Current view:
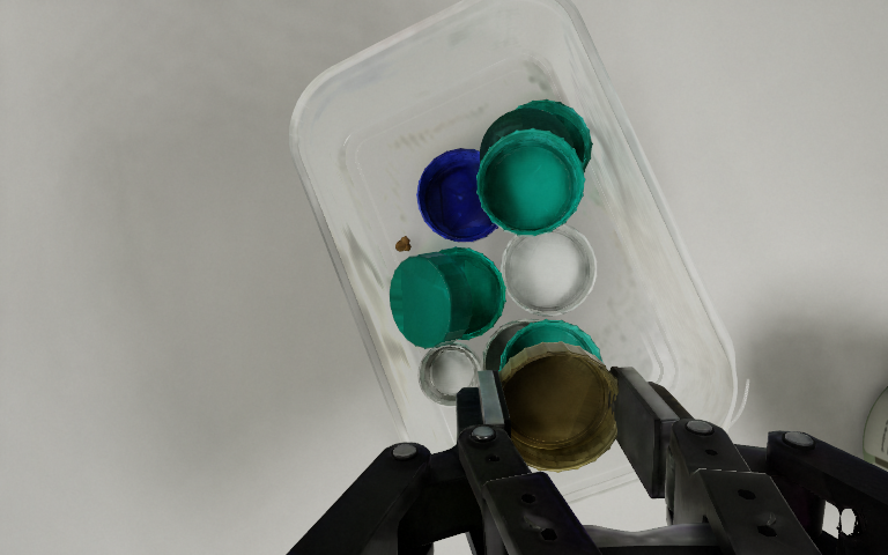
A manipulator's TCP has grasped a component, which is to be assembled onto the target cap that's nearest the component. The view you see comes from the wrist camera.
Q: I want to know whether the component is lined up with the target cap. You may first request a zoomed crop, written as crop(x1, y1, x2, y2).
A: crop(430, 270, 700, 540)
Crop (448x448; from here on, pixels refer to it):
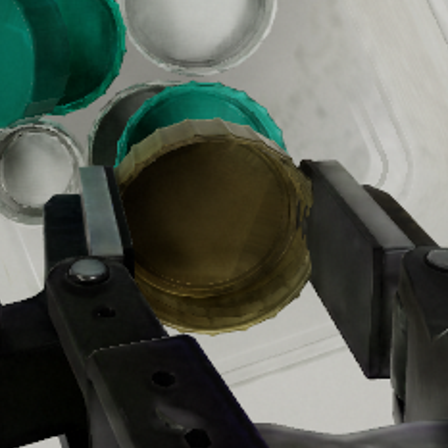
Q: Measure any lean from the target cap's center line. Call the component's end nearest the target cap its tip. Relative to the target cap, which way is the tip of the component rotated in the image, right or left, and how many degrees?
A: Left, 6.9 degrees
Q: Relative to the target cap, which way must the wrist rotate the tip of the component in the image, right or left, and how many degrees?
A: Right, 6.9 degrees
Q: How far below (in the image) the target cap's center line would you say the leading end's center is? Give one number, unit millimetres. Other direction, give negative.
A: 3.3
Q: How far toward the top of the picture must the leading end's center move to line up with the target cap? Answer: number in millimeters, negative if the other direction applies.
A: 3.3
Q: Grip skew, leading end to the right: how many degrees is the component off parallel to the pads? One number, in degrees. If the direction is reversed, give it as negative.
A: 0.1
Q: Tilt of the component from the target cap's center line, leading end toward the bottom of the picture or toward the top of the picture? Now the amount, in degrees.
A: 14.3° up
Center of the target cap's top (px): (202, 168)
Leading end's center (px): (201, 210)
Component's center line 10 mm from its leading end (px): (212, 234)
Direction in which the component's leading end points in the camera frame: [0.02, -0.21, 0.98]
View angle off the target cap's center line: 9.5°
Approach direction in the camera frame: [0.14, 0.03, 0.99]
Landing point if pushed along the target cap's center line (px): (191, 182)
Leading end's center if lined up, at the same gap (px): (214, 194)
